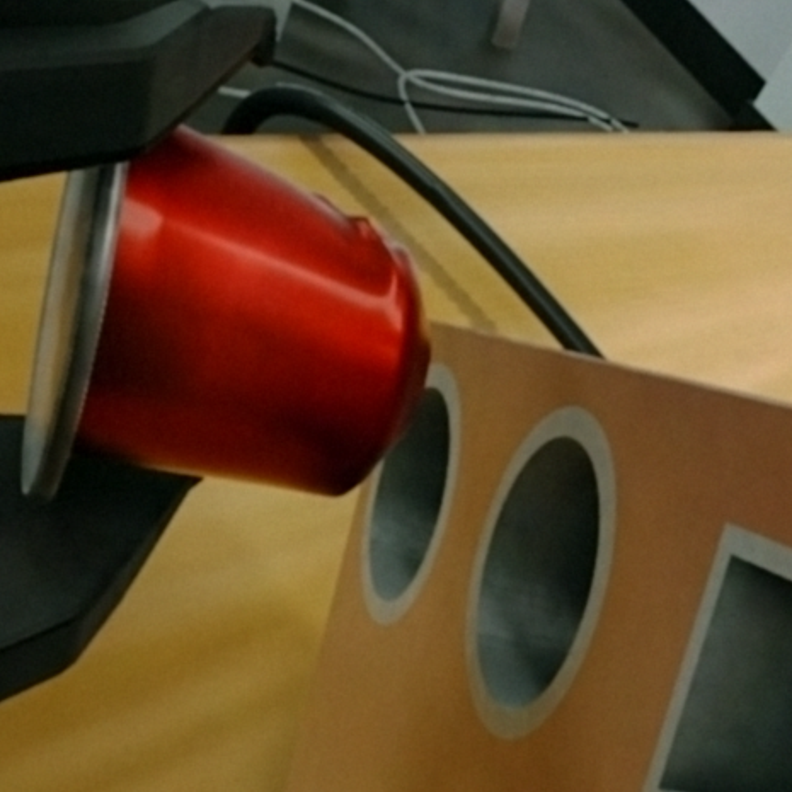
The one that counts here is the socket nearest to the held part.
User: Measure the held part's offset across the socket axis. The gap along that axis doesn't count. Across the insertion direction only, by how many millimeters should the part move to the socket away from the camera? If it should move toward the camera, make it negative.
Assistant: +3 mm
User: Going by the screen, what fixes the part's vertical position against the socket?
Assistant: Bring it lower
